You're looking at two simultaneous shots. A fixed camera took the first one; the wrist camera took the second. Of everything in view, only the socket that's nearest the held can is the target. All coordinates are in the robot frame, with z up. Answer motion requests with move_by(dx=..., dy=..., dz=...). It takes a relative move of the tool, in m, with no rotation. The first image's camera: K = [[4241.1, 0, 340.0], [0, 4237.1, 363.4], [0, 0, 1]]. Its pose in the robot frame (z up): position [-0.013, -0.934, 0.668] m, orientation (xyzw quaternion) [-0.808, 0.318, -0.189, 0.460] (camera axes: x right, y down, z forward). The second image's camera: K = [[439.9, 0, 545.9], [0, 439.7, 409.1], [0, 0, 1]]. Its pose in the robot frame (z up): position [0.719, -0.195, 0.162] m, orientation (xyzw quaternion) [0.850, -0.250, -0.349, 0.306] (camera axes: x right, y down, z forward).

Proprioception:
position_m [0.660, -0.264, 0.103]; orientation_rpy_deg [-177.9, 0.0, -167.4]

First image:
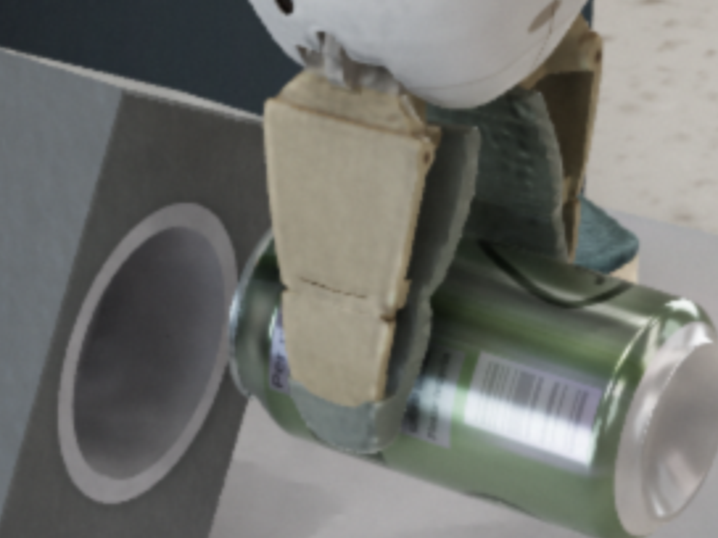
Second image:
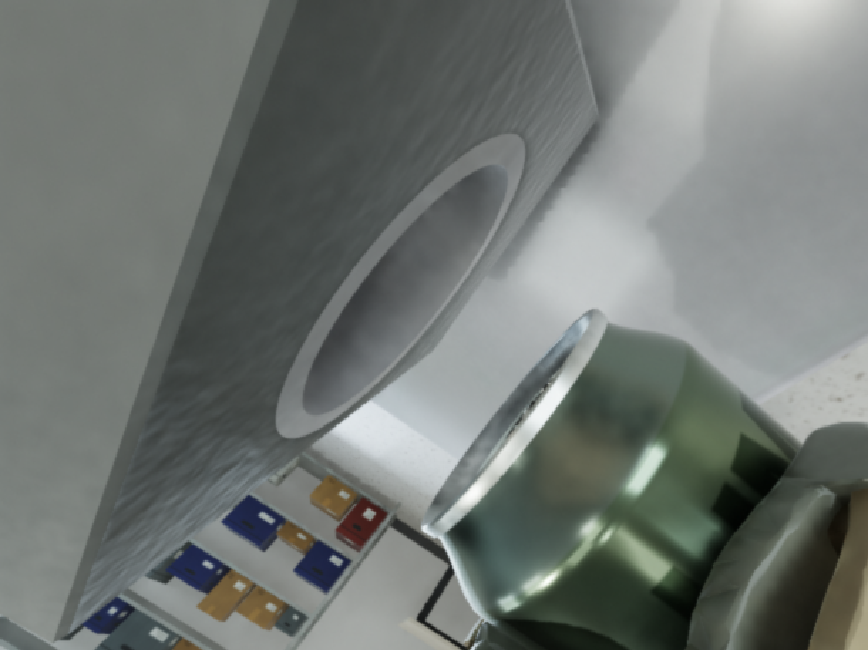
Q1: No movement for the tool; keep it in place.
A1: move_by(dx=0.000, dy=0.000, dz=0.000)
